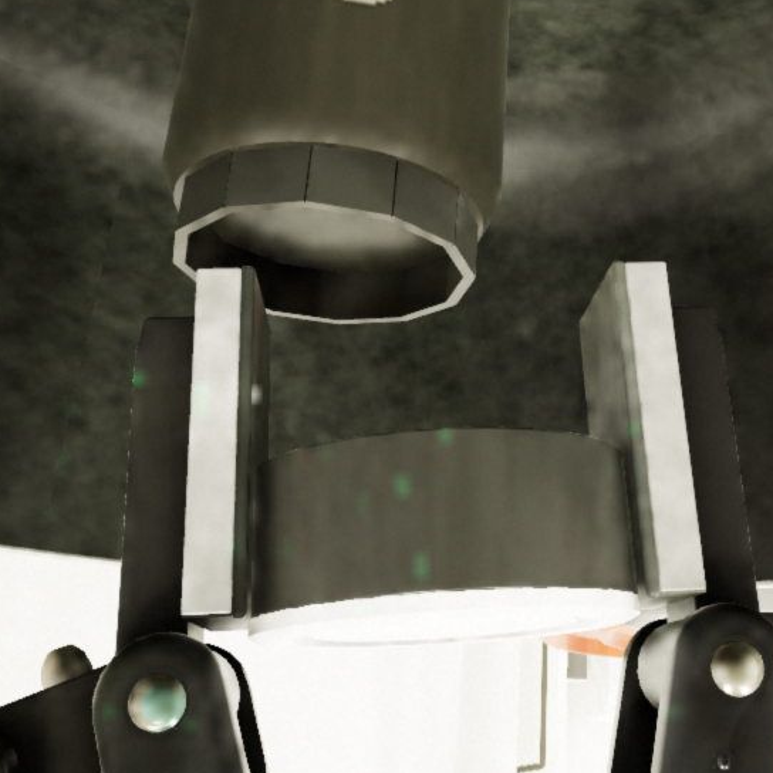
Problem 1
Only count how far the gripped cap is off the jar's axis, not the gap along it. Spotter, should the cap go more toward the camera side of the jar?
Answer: Yes
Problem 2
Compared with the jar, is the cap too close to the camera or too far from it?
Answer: Too far
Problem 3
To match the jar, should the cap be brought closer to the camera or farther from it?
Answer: Closer
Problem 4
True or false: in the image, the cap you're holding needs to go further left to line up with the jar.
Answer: True
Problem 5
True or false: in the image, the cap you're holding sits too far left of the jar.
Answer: False
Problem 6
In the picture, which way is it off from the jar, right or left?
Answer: right
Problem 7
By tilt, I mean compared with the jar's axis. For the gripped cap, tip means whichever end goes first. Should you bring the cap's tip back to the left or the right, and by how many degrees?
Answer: The right, 6°
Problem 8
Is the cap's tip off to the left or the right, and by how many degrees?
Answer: The left, 6°
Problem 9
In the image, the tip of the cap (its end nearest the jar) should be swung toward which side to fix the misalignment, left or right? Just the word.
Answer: right
